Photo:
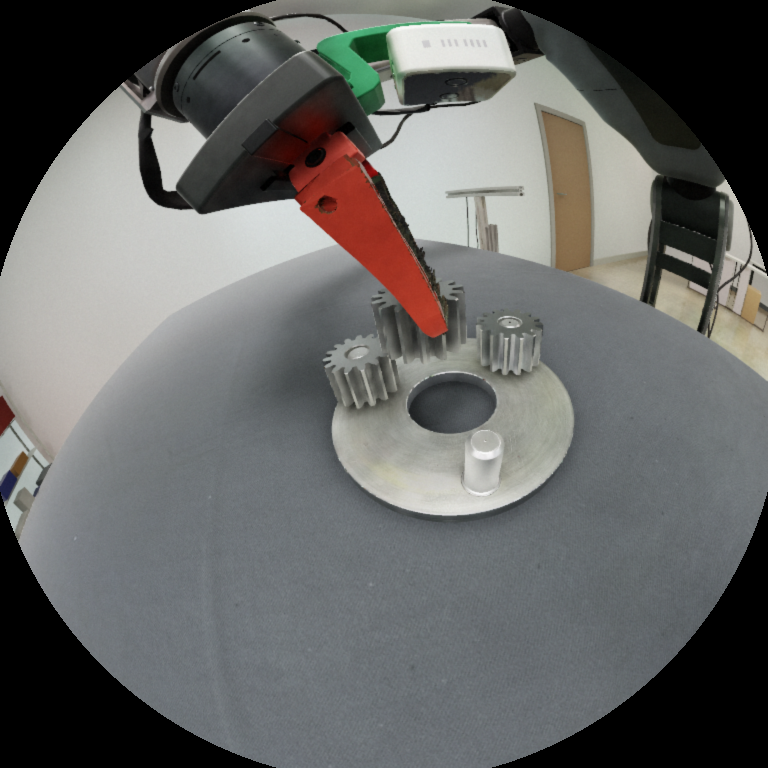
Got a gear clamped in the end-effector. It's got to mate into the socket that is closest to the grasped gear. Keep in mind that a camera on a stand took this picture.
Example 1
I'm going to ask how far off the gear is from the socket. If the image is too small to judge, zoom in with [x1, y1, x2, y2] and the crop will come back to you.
[310, 260, 550, 500]
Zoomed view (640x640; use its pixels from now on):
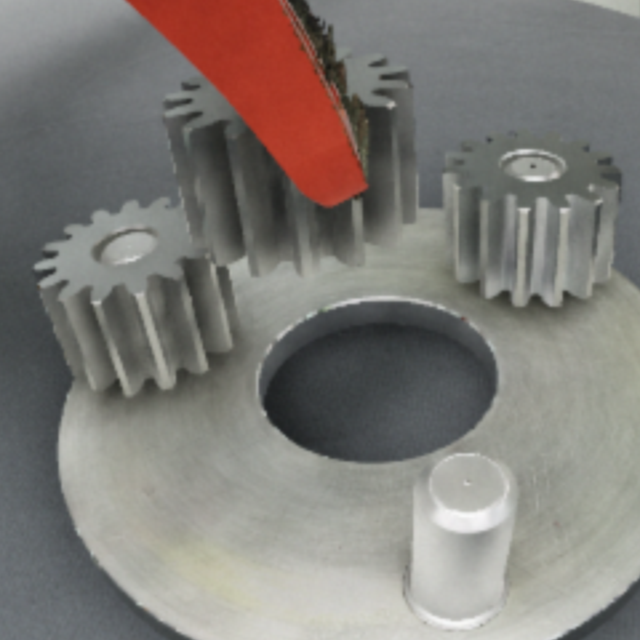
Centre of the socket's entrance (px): (377, 370)
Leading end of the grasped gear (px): (303, 213)
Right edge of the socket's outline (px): (496, 357)
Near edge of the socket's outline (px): (389, 461)
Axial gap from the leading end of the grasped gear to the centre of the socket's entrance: 36.7 mm
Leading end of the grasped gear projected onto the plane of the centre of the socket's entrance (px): (323, 364)
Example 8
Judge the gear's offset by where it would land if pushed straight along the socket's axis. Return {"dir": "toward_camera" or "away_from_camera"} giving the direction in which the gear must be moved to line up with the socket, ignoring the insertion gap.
{"dir": "toward_camera"}
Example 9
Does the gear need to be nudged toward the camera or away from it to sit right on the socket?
Toward it
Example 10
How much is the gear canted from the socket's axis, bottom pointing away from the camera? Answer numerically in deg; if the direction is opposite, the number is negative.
0
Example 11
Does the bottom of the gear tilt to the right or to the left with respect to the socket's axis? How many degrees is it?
1° left
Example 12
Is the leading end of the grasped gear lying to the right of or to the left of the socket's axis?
Left
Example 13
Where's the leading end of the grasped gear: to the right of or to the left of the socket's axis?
Left
